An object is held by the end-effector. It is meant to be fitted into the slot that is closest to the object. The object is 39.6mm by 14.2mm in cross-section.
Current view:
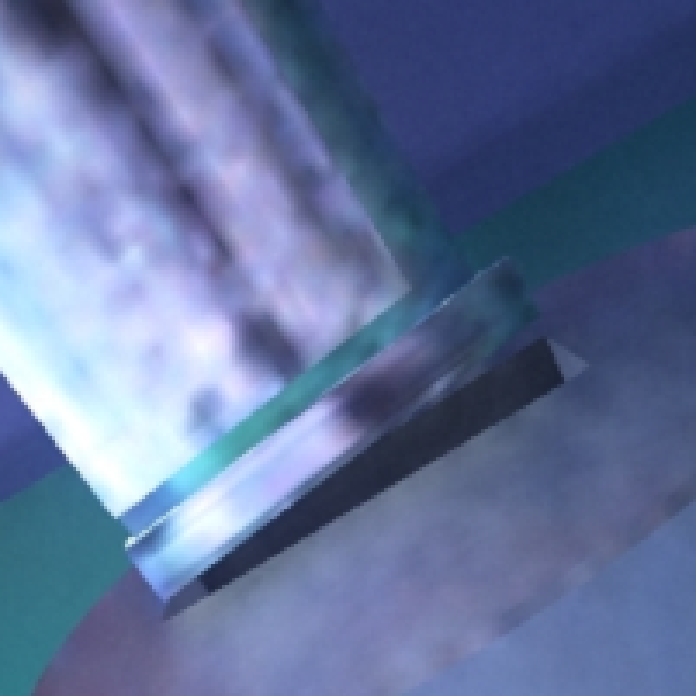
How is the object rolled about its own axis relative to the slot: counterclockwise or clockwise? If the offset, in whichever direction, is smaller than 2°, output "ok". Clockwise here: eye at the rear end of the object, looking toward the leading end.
counterclockwise
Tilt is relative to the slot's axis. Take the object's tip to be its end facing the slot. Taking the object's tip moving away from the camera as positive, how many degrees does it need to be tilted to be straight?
6°
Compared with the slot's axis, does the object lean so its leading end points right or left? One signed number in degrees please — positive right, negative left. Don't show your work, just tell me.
2
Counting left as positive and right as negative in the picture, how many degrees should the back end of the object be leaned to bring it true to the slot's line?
-2°
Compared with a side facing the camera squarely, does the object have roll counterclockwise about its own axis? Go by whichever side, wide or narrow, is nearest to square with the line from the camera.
yes
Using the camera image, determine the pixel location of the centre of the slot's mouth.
(349, 482)
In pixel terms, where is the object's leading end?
(332, 461)
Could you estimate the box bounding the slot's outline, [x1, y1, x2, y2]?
[157, 335, 592, 626]
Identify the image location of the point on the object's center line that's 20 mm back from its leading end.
(202, 267)
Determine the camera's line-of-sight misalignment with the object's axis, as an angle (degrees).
83°
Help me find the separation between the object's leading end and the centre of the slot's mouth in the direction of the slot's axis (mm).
2.7 mm
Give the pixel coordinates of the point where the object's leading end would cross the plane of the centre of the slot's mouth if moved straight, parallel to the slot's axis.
(346, 485)
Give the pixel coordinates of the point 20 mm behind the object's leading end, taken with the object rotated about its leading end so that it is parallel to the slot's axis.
(208, 259)
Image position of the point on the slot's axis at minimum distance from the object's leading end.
(334, 458)
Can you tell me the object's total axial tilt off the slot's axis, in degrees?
6°
